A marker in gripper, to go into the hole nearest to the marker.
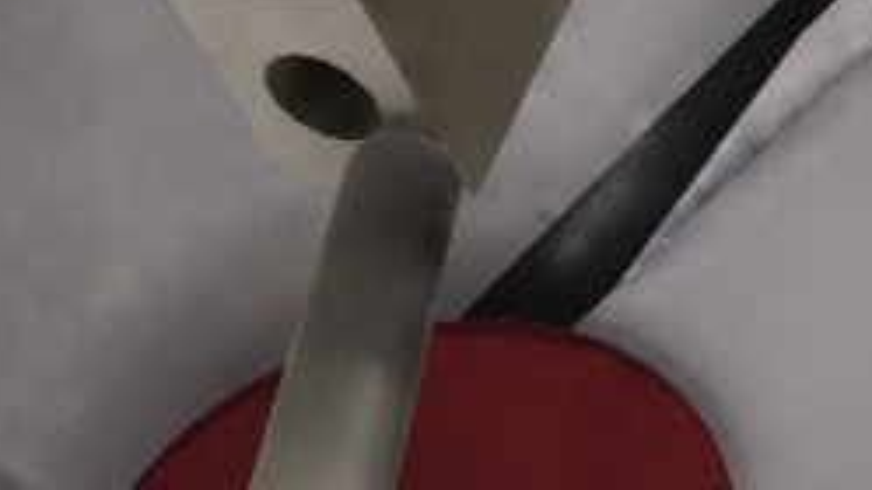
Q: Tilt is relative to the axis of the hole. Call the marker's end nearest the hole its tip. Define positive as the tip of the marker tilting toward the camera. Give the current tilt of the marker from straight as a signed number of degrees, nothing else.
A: -15
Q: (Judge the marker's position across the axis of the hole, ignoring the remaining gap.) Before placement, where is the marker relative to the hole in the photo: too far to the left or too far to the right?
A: It's too far to the right.
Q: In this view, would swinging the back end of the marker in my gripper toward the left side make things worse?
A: No
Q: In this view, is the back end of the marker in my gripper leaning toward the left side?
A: No
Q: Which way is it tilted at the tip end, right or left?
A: left
